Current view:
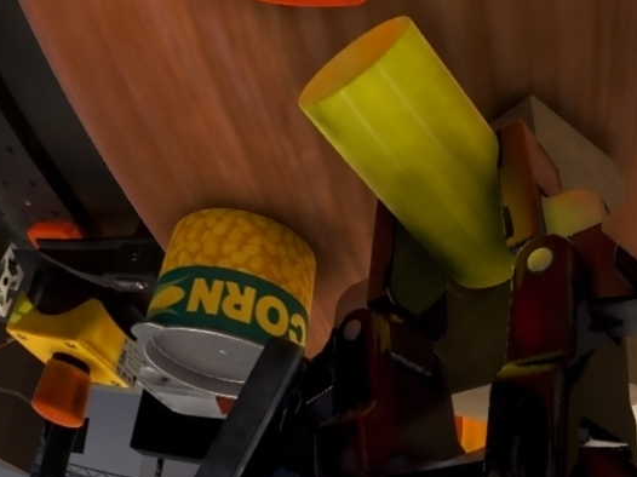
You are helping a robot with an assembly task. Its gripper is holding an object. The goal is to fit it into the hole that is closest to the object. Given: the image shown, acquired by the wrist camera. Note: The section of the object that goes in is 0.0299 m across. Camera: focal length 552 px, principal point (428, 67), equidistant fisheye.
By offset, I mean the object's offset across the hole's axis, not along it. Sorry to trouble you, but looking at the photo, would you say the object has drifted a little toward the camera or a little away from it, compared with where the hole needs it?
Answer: toward
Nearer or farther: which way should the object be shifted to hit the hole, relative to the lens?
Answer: Farther
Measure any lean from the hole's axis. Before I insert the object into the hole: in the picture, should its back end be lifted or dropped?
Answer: Dropped
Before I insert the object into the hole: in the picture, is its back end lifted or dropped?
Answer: Lifted
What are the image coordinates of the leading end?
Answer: (499, 241)
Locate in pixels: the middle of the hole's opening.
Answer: (481, 245)
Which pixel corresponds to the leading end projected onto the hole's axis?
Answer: (468, 238)
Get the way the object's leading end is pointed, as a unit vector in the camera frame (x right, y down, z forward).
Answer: [0.57, 0.76, 0.31]
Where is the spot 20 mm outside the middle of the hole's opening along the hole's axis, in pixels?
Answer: (428, 216)
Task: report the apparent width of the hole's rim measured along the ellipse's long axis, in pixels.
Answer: 112 px
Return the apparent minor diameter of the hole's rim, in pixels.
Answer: 70 px
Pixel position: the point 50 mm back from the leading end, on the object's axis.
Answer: (378, 93)
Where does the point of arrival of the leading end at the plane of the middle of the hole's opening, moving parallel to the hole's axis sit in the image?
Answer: (513, 248)
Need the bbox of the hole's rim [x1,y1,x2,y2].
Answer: [442, 195, 525, 298]
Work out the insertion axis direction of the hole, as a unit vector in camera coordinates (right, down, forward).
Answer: [0.73, 0.54, 0.41]
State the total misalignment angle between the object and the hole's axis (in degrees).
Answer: 17°
